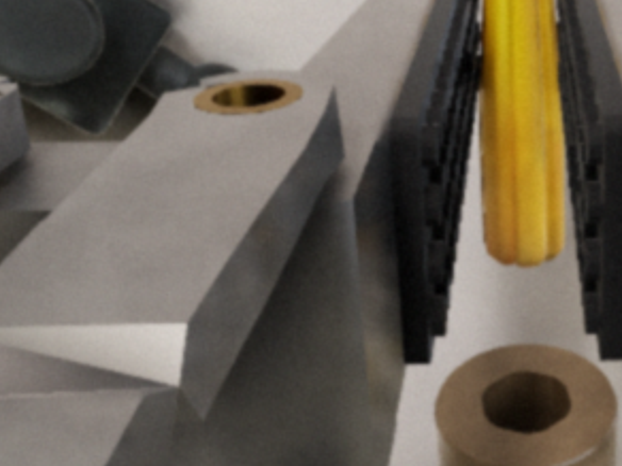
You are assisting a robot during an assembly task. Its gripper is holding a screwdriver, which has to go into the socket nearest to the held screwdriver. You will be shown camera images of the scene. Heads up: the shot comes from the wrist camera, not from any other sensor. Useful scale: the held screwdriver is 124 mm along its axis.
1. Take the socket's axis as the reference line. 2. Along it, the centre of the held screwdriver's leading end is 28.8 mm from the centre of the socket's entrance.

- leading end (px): (524, 254)
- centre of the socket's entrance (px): (526, 401)
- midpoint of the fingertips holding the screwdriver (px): (518, 14)
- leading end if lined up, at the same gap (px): (523, 255)
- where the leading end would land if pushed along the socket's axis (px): (526, 400)

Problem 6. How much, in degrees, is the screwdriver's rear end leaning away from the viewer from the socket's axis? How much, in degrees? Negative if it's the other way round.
+6

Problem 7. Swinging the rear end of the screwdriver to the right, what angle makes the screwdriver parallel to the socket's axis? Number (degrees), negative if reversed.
+1
